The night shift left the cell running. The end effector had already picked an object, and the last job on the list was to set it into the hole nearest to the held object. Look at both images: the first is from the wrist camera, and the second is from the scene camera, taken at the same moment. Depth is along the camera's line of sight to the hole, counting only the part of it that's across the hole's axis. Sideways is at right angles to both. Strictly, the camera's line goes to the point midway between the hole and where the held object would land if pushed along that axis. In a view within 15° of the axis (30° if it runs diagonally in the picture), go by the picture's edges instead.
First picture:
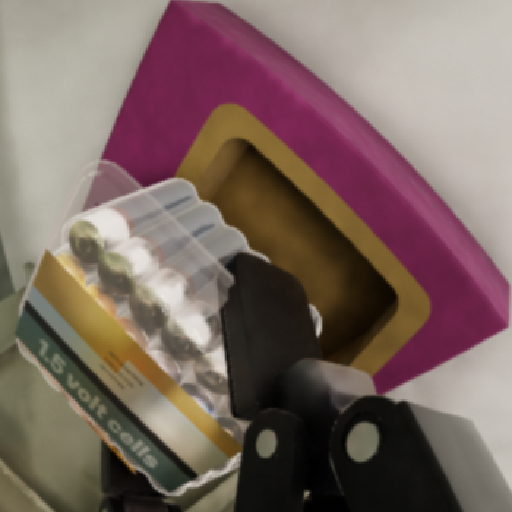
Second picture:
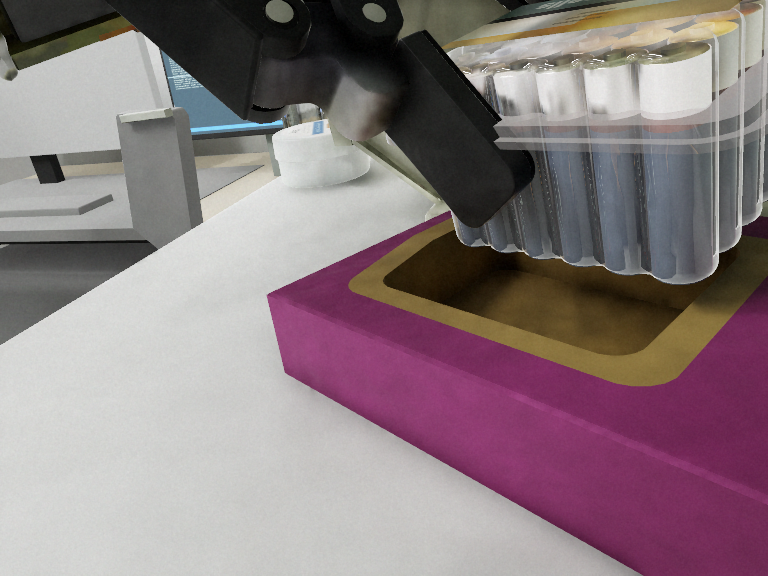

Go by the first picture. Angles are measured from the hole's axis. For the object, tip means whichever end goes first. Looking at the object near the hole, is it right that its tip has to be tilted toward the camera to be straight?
Yes

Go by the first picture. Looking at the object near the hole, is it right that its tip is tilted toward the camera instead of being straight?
No

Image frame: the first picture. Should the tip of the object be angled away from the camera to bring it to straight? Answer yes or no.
no

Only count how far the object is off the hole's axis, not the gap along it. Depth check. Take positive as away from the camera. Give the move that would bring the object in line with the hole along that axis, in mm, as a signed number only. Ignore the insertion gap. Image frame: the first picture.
-15.7

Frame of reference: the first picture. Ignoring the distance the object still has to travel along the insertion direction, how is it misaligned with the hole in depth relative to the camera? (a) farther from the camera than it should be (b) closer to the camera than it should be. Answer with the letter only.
a

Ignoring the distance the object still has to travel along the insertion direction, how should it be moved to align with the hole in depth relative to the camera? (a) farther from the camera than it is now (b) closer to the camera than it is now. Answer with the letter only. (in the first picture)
b
